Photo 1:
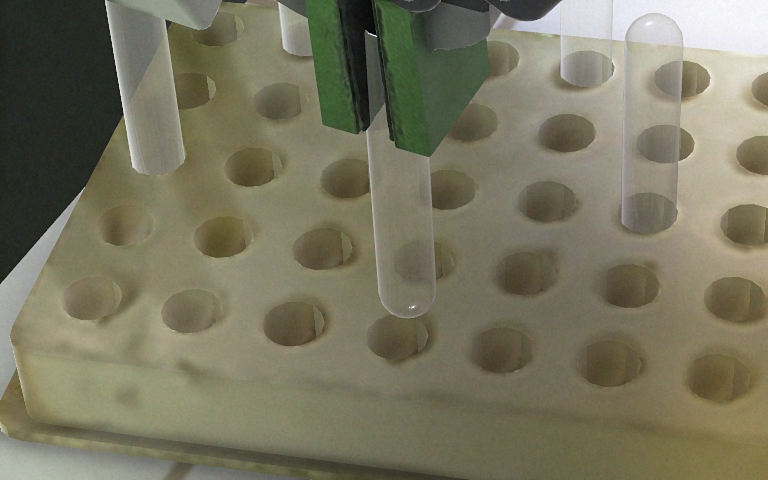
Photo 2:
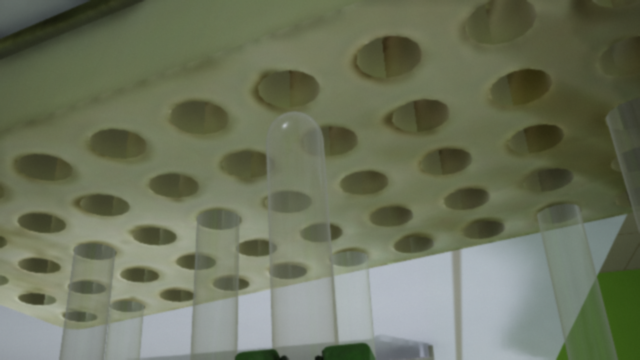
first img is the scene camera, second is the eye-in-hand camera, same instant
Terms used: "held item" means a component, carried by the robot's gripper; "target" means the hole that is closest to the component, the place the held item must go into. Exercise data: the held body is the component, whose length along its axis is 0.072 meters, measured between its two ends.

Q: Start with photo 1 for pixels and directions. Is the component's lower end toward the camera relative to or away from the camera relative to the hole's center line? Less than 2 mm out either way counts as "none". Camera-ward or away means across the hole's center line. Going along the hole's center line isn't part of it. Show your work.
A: Photo 1: leading end at (408, 310), hole at (396, 336)
Photo 2: leading end at (293, 116), hole at (289, 89)
Let g be the gap along the axis, d the offset away from photo 1's camera, and s the offset to the right in photo 1
s ≈ 2.7 mm
In photo 1 it looks 5.0 mm out along the axis: 0.69 g + 0.72 d = 5.0
In photo 2 it looks 0.7 mm across the axis (right is positive): 0.66 d - 0.75 s = 0.7
Solving: g = 2.9 mm, d = 4.1 mm
=> away
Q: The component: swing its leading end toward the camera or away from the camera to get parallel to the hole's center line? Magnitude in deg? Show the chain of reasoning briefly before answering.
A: Leading end at (408, 310)
30 mm back along its center line: (401, 196)
If it were straight, that would be at (401, 199)
The difference has a component of 3.4 px away from the camera
At about 3.63 px/mm, that's 3.4 / 3.63 = 0.9 mm
Its back end leans asin(0.9 / 30) = 2° that way, so its leading end points toward the camera
=> 2° away
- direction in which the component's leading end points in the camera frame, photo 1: [0.05, 0.74, 0.67]
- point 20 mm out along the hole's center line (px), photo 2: (291, 177)
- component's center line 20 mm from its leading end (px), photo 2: (298, 205)
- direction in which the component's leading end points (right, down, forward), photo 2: [-0.06, -0.88, 0.46]
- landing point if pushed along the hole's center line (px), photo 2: (293, 103)
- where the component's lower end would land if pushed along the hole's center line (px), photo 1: (409, 320)
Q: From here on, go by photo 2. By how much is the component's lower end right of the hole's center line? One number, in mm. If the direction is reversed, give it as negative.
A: 0.7
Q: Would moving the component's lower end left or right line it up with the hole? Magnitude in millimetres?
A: 0.7 mm left
